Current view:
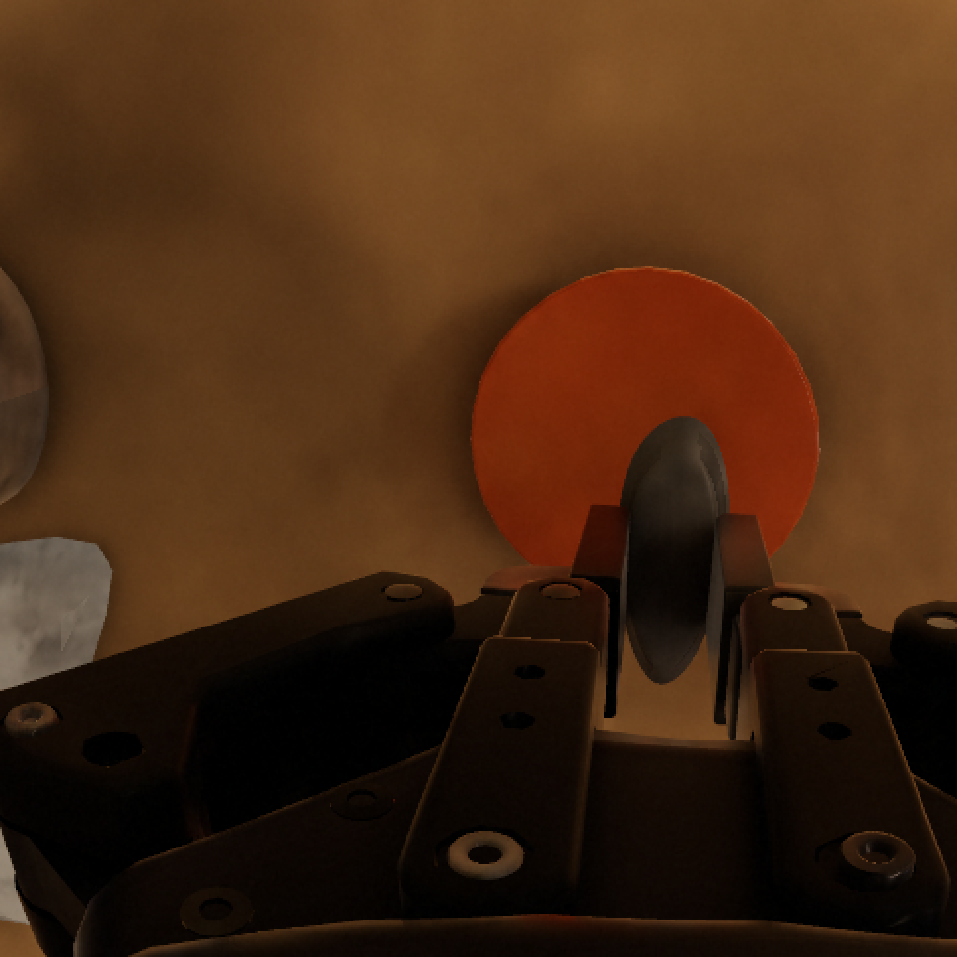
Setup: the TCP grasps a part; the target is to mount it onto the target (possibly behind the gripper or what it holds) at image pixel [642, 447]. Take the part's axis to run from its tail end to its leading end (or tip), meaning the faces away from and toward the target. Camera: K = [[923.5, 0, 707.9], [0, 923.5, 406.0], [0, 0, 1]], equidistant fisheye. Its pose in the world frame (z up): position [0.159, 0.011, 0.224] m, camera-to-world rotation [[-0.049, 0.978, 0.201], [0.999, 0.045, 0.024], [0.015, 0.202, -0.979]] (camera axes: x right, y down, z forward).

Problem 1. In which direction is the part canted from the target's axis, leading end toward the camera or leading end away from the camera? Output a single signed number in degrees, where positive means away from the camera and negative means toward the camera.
-1
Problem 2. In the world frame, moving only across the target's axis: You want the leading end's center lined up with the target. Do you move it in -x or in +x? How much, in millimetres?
-x, 7 mm
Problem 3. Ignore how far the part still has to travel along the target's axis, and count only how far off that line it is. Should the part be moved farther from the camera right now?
No
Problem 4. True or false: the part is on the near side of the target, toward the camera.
False
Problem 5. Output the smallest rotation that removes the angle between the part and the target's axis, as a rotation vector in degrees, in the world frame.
[1, -1, 0]
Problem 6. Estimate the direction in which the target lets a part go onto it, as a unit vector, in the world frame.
[0.00, 0.00, -1.00]
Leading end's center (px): (672,558)
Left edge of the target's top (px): (469,422)
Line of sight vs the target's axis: 15 degrees
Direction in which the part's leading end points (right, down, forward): [-0.02, -0.22, 0.97]
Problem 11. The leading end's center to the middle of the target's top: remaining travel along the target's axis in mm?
Can't tell exactly from nearly end-on: about 37 to 58 mm. A side view would settle it.
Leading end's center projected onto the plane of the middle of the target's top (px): (676,481)
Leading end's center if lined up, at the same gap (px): (628,515)
